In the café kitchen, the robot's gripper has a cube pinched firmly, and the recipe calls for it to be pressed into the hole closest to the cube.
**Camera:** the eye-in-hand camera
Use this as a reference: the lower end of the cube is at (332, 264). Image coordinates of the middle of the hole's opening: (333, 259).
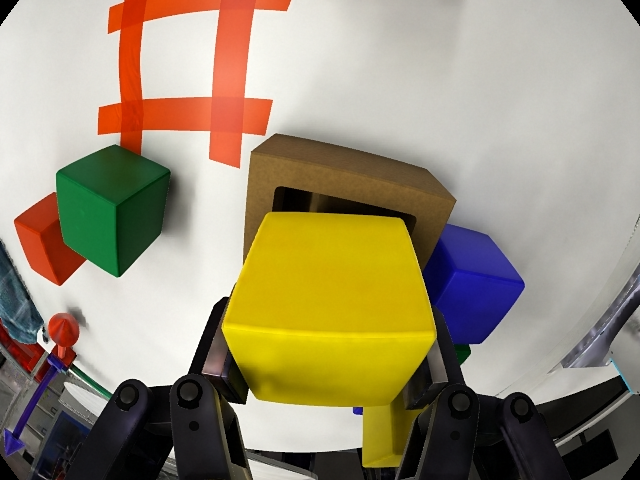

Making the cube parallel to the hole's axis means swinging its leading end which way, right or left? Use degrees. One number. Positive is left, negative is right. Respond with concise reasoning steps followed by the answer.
Leading end at (332, 264)
50 mm back along its center line: (330, 383)
If it were straight, that would be at (326, 376)
The difference has a component of 4.2 px right
At about 3.66 px/mm, that's 4.2 / 3.66 = 1.1 mm
Its tail end leans asin(1.1 / 50) = 1° that way, so its leading end points left
Answer: -1

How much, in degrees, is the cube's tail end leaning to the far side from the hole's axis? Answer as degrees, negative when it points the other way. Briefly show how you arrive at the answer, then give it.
If it were straight, the cube would be seen about 37° from end-on
It's seen about 42° from end-on
Its tail end leans 42 - 37 = 5° to the far side, so its leading end points to the near side
Answer: +5

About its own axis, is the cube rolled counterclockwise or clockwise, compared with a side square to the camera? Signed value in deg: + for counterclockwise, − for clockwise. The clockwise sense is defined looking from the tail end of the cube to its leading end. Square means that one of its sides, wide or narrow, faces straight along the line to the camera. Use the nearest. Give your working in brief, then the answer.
Across its leading end, its midline runs from (271, 261) to (392, 267)
Square to the camera, that would run from (271, 263) to (392, 264)
So it's rolled about 3° clockwise
Answer: -3

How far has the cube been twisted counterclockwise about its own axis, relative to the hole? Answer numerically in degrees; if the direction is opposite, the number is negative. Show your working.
Across its leading end, its midline runs from (271, 261) to (392, 267)
Matched to the hole, that would run from (270, 253) to (389, 274)
So it's rolled about 10° counterclockwise
Answer: +10
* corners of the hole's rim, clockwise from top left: (275, 184), (419, 216), (375, 313), (263, 292)
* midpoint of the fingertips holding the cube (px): (329, 296)
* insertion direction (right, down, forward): [0.06, -0.53, 0.85]
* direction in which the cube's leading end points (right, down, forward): [0.04, -0.60, 0.80]
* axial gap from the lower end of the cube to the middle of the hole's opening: 2.7 mm
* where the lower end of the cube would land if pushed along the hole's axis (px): (332, 260)
